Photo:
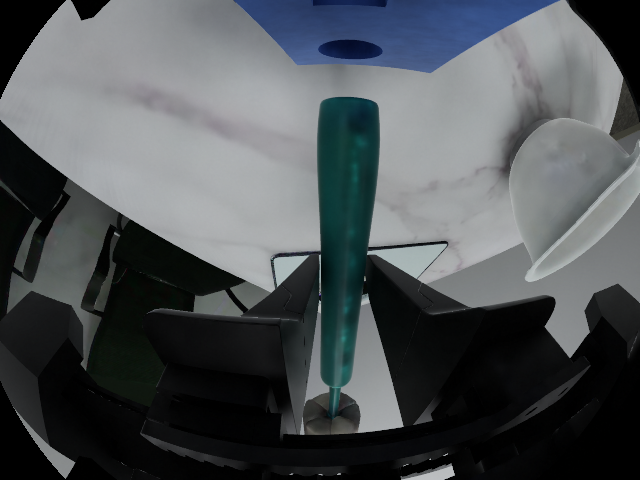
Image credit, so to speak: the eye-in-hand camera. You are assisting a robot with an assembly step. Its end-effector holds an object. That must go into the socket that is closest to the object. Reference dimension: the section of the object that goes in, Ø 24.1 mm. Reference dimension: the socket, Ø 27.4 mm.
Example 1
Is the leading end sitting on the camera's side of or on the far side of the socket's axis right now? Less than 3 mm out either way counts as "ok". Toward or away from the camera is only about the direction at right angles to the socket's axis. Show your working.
Leading end at (349, 101), socket at (350, 50)
Gap along the axis ≈ 25.5 mm
Pushed straight in, it lands at (349, 40)
Its miss has a component of 9.5 px towards the camera
Scale that way ≈ 0.78 px/mm
Offset = 9.5 / 0.78 = 12.2 mm
So: Camera's side

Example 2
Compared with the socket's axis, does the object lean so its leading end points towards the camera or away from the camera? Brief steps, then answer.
If it were straight, the object would be seen about 83° from end-on
It's seen about 79° from end-on
Its tail end leans 83 - 79 = 4° towards the camera, so its leading end points away from the camera
So: Away

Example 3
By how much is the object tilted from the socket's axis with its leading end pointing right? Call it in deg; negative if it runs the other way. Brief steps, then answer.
Leading end at (349, 101)
50 mm back along its center line: (346, 226)
If it were straight, that would be at (344, 223)
The difference has a component of 1.8 px right
At about 2.4 px/mm, that's 1.8 / 2.4 = 0.8 mm
Its tail end leans asin(0.8 / 50) = 1° that way, so its leading end points left
So: -1
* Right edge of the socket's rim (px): (382, 52)
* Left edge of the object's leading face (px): (319, 101)
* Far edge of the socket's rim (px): (350, 59)
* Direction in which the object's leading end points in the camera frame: [0.00, -0.93, -0.37]
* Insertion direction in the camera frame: [0.01, -0.90, -0.44]
